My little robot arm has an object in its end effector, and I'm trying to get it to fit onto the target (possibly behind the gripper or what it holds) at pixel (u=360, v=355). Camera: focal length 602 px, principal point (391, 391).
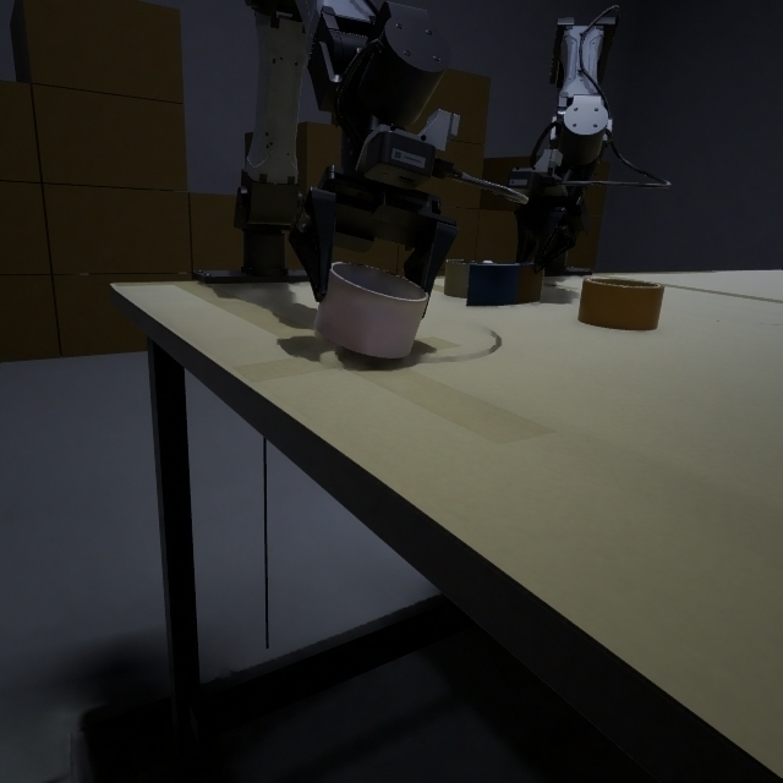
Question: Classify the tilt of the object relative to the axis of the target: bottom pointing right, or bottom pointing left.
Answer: left
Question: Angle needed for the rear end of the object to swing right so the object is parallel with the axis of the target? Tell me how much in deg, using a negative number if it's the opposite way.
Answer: -14
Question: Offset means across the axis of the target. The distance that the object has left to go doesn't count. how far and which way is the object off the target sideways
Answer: 1.6 mm right
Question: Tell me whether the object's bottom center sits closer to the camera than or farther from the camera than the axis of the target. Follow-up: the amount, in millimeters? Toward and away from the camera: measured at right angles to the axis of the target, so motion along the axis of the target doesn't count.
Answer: Hard to tell from this view: probably between 2.0 mm closer and 16.0 mm farther. A closer look or another angle would help.
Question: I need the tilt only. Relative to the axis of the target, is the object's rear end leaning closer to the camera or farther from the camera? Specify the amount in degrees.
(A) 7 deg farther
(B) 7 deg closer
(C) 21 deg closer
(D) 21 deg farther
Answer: B
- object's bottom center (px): (362, 336)
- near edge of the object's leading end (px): (360, 353)
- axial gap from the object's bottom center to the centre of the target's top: 16.2 mm
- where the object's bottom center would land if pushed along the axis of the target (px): (362, 355)
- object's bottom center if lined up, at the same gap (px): (360, 336)
